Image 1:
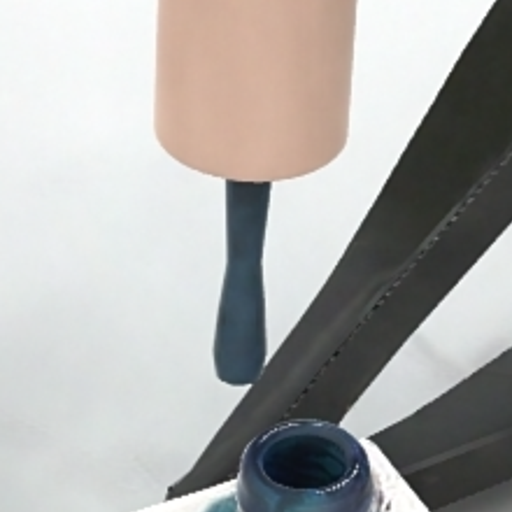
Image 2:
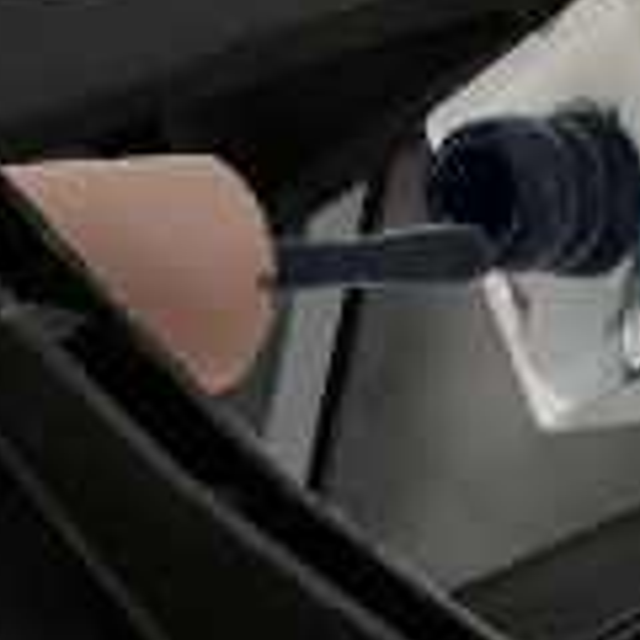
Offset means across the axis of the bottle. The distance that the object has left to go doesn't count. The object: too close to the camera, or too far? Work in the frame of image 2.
Too close
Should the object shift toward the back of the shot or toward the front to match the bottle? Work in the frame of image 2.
Toward the back
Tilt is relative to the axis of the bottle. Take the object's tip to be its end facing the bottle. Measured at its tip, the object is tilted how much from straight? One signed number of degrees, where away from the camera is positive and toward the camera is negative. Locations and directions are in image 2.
-4°
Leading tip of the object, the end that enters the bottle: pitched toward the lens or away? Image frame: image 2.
Toward the lens
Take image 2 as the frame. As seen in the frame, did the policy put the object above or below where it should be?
Below
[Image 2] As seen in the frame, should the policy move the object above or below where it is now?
Above
